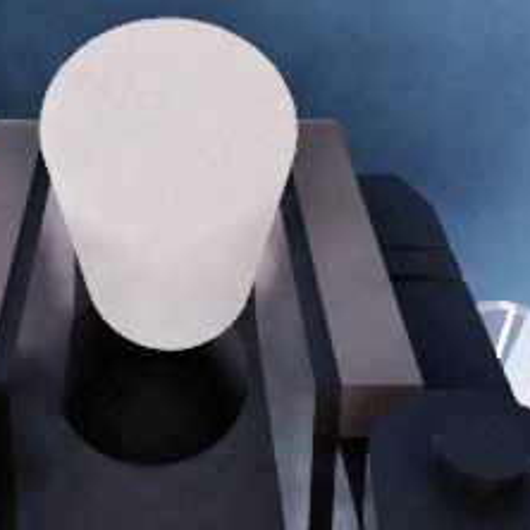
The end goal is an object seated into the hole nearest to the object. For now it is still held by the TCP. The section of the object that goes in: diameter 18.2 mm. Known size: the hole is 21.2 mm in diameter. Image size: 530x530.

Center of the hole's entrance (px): (151,369)
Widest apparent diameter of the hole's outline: 196 px
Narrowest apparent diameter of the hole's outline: 180 px
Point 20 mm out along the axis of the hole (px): (147,258)
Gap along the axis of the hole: 20.4 mm
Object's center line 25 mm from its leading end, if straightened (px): (166,87)
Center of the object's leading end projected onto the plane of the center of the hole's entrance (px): (170,383)
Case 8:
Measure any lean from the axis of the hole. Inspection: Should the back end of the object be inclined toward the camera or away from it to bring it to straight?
The back end should be inclined 10° away from the camera.
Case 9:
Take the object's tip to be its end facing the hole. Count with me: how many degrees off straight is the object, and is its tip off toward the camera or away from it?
10 degrees, away from the camera.
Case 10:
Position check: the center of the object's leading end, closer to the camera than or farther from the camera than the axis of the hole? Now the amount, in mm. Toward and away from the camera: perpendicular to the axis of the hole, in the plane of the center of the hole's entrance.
Closer, 1.7 mm
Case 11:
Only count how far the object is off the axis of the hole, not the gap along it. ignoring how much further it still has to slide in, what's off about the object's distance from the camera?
it's too close
